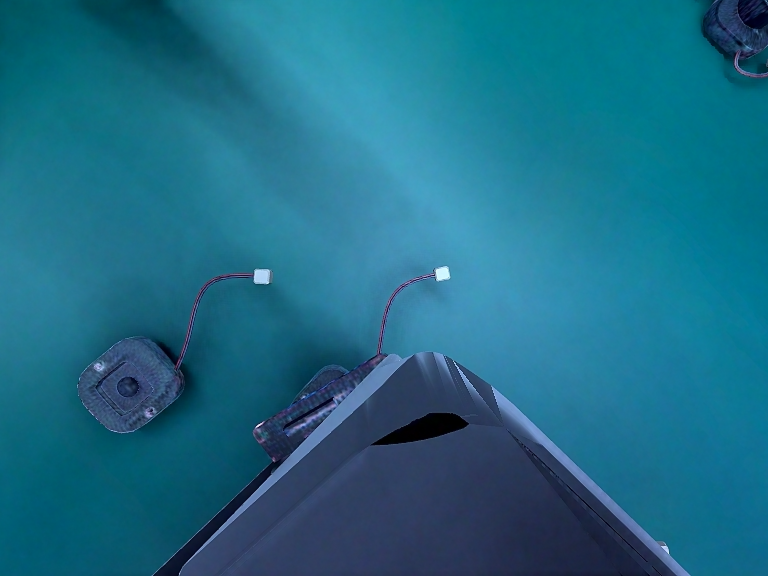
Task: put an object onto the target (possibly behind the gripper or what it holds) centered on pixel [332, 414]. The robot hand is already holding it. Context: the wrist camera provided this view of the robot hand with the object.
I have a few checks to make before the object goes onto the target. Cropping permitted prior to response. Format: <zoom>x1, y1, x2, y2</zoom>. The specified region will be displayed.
<zoom>190, 266, 500, 576</zoom>
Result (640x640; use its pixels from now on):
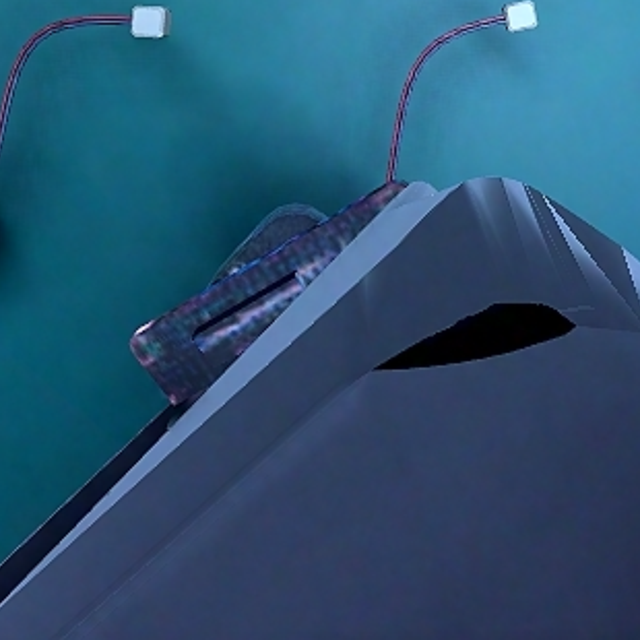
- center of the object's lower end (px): (351, 376)
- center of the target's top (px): (295, 305)
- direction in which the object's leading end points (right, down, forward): [-0.01, -0.22, 0.98]
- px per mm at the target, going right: 6.6
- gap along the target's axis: 27.2 mm
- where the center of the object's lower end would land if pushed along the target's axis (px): (347, 300)
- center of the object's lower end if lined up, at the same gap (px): (284, 383)

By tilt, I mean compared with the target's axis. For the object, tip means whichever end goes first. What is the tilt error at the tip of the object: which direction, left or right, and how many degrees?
Right, 4°

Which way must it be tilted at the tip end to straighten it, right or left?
left

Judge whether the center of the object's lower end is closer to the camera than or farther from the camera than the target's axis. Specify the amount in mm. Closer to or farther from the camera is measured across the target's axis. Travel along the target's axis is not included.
closer, 0.9 mm

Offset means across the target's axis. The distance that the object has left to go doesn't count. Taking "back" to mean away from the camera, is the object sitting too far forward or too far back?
too far forward

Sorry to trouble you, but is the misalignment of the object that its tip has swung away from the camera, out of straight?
No
